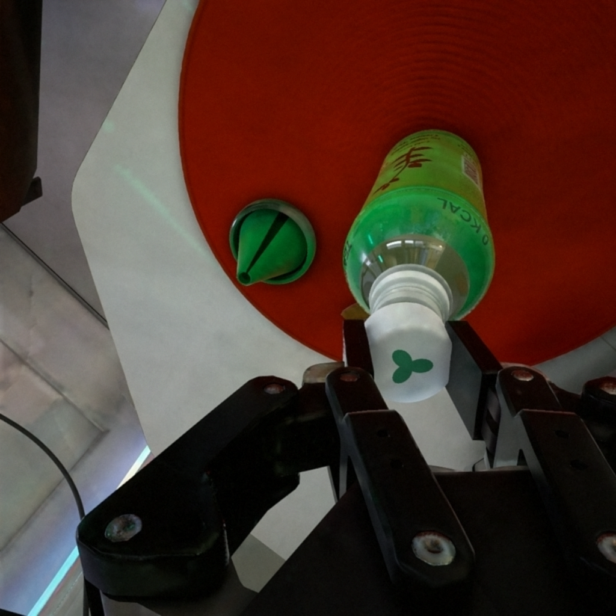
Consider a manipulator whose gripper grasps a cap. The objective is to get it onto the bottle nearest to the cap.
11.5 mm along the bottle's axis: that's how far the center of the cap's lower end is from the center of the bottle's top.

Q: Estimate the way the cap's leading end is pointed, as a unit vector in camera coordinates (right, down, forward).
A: [0.01, -0.45, 0.89]

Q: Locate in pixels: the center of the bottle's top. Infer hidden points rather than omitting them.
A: (406, 326)

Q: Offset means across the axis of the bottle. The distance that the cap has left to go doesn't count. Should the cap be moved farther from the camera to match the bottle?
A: Yes

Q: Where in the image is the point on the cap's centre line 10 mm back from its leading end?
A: (406, 355)

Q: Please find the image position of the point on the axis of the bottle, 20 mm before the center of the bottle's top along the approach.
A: (401, 357)

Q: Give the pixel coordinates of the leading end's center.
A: (401, 340)

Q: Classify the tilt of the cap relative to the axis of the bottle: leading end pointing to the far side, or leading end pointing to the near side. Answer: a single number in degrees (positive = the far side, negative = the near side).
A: 4

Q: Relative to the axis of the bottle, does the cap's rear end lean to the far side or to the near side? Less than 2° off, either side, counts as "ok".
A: Near side

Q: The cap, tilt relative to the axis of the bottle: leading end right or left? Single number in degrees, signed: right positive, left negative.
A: -13

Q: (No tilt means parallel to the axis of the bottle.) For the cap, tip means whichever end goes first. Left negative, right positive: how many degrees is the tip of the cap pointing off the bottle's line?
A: -13°
